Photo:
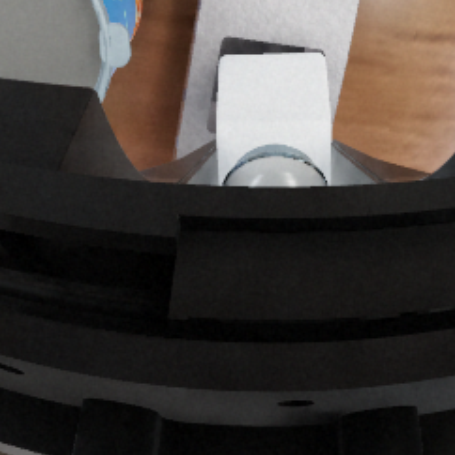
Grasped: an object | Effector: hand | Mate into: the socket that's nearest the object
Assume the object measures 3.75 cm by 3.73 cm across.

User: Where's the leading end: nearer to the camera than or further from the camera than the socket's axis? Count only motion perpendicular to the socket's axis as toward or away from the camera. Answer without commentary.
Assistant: Further
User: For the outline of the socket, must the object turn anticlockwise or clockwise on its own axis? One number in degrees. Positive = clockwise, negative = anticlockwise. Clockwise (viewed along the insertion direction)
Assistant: 12
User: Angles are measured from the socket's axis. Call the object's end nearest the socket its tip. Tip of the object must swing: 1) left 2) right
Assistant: 1
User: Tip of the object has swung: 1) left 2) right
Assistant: 2
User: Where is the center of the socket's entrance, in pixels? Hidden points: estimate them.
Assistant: (265, 92)
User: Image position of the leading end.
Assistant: (273, 100)
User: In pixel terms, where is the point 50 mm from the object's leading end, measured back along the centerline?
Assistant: (274, 168)
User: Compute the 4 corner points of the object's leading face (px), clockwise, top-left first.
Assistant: (219, 54), (324, 51), (323, 143), (224, 145)
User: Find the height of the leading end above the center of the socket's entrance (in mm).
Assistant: 3.5 mm
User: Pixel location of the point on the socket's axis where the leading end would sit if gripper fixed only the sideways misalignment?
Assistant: (266, 95)
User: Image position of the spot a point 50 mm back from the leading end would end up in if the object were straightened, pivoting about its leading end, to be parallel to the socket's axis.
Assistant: (296, 161)
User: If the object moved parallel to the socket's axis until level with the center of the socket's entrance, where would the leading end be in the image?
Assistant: (271, 97)
